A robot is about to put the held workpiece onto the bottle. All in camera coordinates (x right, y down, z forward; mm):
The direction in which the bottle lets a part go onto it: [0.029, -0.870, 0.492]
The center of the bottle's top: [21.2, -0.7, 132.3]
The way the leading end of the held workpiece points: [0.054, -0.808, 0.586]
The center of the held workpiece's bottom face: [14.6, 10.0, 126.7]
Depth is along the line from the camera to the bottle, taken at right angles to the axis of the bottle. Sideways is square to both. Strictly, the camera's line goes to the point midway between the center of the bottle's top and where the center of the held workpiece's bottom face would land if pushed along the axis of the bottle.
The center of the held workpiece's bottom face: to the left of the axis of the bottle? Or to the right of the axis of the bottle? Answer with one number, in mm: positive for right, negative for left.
-6.3
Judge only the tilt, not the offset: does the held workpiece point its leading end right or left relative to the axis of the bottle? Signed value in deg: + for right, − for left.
1
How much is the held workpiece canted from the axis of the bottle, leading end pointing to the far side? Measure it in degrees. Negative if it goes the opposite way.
7
